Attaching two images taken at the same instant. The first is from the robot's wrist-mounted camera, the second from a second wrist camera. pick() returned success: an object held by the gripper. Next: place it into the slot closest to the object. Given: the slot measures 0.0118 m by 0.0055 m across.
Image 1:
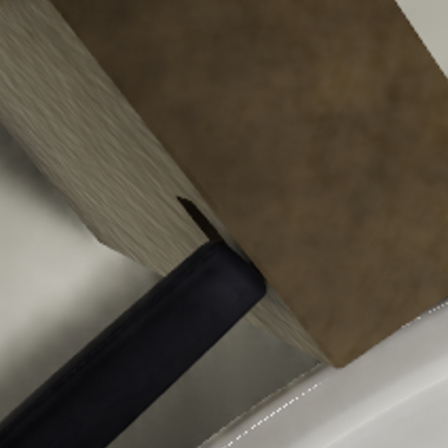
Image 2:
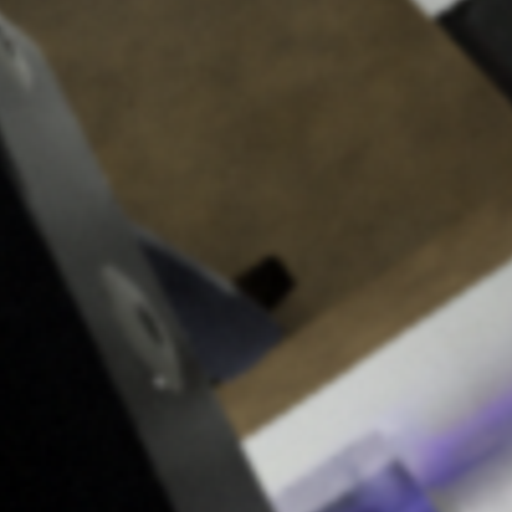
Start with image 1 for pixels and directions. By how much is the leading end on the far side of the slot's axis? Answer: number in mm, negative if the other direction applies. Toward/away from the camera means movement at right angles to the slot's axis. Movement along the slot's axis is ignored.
-3.6
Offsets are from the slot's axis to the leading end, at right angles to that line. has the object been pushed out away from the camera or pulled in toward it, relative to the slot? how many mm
pulled in toward the camera, 3.6 mm
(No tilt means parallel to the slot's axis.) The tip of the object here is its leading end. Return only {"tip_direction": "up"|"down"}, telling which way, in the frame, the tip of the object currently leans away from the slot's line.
{"tip_direction": "up"}
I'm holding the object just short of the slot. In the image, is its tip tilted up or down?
Up
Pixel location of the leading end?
[244, 260]
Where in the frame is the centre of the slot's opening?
[211, 233]
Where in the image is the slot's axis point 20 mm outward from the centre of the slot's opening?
[73, 340]
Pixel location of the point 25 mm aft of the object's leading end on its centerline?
[80, 410]
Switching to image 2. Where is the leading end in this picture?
[252, 350]
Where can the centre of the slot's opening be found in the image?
[246, 299]
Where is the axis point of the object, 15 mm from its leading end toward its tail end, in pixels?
[210, 331]
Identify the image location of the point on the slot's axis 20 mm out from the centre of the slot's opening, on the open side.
[201, 251]
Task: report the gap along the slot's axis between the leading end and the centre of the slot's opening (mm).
0.4 mm
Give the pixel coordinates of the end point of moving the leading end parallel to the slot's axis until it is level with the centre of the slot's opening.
[253, 351]
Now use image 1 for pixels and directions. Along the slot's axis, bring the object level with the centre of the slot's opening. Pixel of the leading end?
[247, 258]
